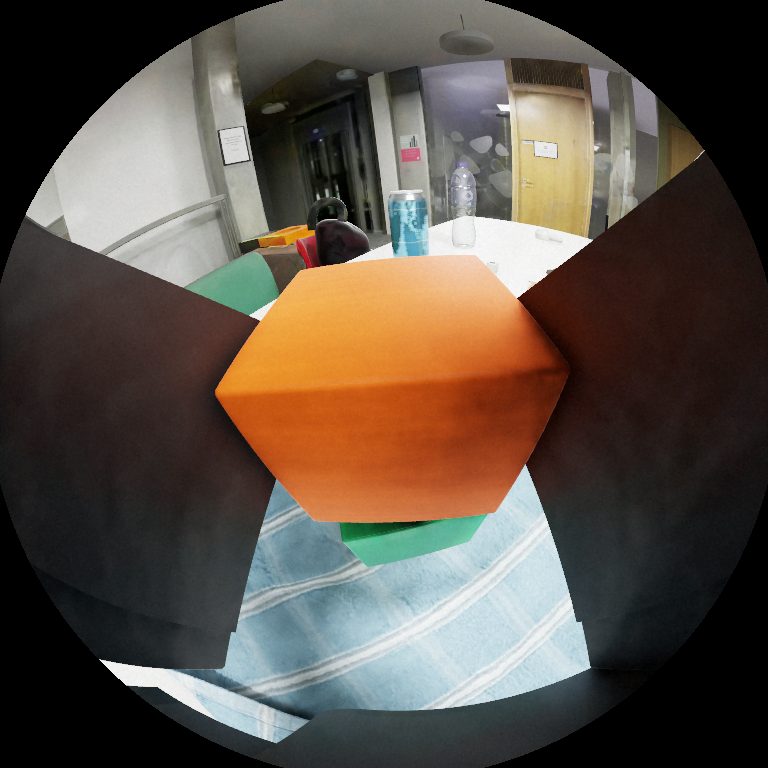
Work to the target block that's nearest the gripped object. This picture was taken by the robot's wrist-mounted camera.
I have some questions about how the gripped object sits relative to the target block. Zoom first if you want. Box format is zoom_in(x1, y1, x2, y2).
zoom_in(250, 200, 670, 620)
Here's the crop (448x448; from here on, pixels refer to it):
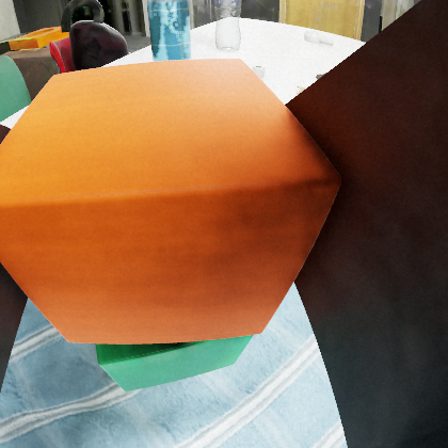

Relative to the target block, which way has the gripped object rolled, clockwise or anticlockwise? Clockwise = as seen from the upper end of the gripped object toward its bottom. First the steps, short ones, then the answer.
Across its bottom, its midline runs from (79, 265) to (245, 256)
Matched to the target block, that would run from (78, 280) to (240, 242)
So it's rolled about 12° clockwise
So: Clockwise

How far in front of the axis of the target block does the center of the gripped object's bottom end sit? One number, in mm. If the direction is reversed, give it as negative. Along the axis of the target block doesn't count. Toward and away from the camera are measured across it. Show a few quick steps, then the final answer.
Bottom at (161, 262), target block at (162, 276)
Gap along the axis ≈ 11.1 mm
Pushed straight on, it lands at (163, 282)
Its miss has a component of 5.3 px toward the viewer
Scale that way ≈ 2.6 px/mm
Offset = 5.3 / 2.6 = 2.0 mm
So: 2.0

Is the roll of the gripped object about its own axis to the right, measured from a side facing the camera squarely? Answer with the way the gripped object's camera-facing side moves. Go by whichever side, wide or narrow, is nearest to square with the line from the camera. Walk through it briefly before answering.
Across its bottom, its midline runs from (79, 265) to (245, 256)
Square to the camera, that would run from (78, 269) to (244, 252)
So it's rolled about 3° to the left
So: No
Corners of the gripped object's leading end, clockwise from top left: (90, 208), (229, 198), (263, 334), (67, 343)
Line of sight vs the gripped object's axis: 34°
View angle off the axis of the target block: 32°
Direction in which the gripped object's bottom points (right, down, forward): [0.10, 0.73, 0.67]
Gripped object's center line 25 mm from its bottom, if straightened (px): (155, 200)
